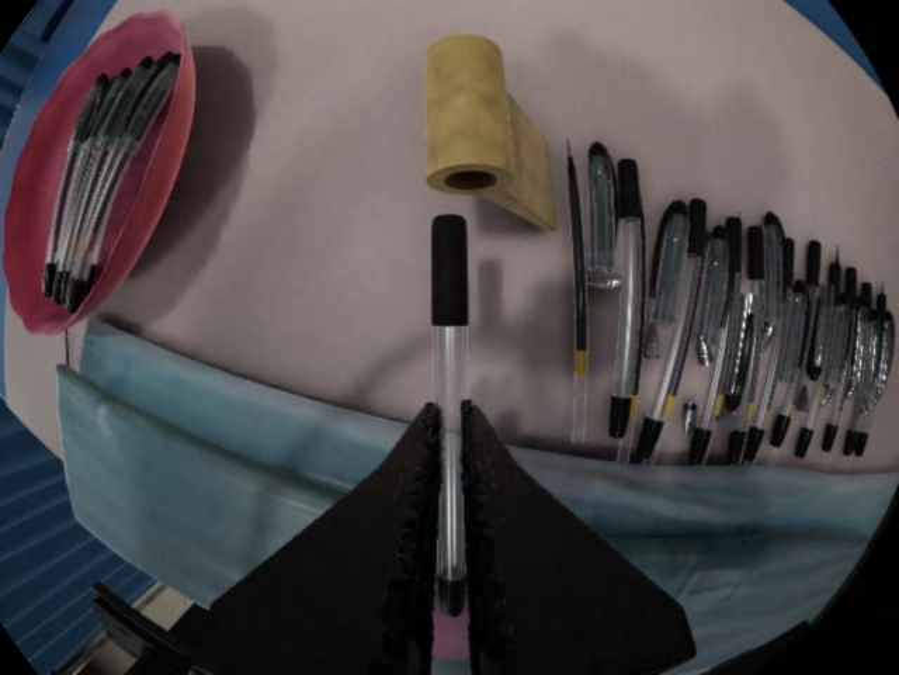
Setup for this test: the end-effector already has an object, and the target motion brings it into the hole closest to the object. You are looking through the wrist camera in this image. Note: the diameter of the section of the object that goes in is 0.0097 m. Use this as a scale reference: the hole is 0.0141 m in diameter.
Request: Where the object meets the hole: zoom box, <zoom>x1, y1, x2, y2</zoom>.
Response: <zoom>360, 160, 580, 380</zoom>
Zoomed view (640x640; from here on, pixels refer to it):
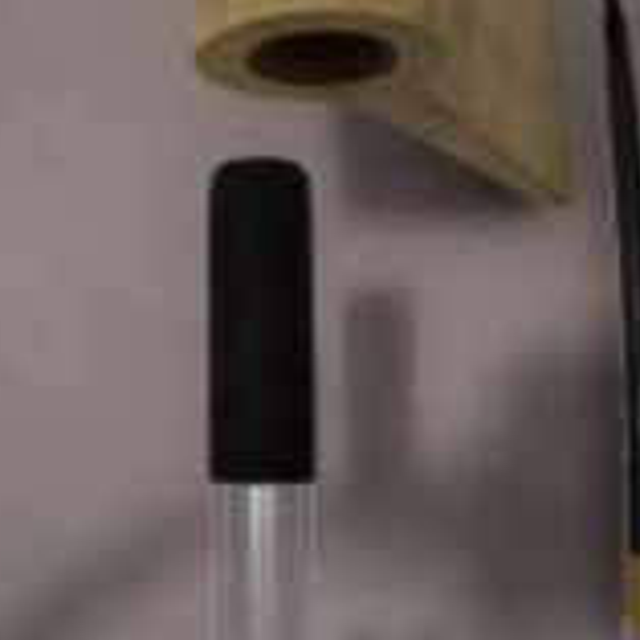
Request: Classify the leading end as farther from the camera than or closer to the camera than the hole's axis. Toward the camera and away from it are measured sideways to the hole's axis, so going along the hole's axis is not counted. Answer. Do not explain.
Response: farther
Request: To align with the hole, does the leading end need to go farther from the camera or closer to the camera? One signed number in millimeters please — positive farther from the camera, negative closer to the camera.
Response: -2
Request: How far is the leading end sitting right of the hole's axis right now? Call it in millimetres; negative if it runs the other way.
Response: -6
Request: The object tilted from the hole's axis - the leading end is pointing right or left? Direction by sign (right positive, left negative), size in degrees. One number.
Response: 1
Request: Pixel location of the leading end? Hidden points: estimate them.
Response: (259, 168)
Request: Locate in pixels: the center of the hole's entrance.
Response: (321, 60)
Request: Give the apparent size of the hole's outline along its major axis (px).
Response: 155 px
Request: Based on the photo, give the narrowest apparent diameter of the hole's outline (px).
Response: 55 px
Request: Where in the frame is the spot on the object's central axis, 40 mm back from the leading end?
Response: (263, 611)
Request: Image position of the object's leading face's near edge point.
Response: (257, 154)
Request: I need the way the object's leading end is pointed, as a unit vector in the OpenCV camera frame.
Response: [-0.01, -1.00, -0.06]
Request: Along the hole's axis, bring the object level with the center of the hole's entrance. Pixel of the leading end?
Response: (256, 71)
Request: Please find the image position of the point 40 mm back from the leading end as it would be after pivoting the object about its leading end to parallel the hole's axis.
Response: (273, 611)
